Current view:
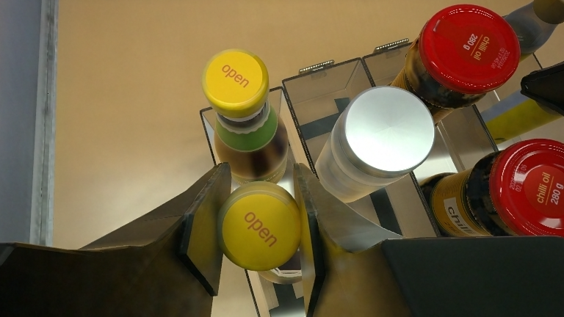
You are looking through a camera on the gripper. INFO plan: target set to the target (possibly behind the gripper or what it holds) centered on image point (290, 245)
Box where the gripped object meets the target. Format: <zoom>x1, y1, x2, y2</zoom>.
<zoom>190, 127, 380, 317</zoom>
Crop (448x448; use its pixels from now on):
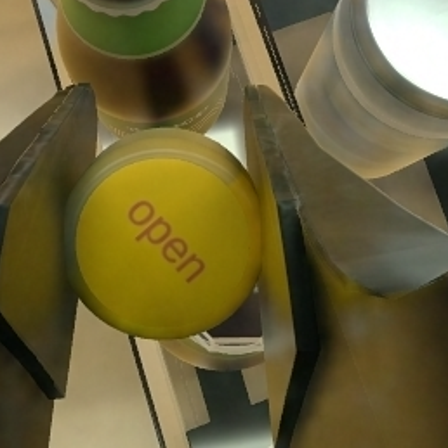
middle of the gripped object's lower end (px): (166, 220)
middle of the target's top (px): (237, 278)
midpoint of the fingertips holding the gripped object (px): (166, 81)
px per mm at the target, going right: 5.5
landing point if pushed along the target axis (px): (169, 223)
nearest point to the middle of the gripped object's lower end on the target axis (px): (239, 279)
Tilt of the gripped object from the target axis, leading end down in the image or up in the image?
up
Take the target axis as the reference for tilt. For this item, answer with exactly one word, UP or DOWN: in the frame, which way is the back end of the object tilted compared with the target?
DOWN
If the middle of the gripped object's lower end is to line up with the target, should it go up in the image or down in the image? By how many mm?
10 mm down
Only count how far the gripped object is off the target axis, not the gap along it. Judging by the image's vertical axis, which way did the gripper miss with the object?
Up
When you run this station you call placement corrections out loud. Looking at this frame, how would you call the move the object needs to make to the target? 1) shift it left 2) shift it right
2
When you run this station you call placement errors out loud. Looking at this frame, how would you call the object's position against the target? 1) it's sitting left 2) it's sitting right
1
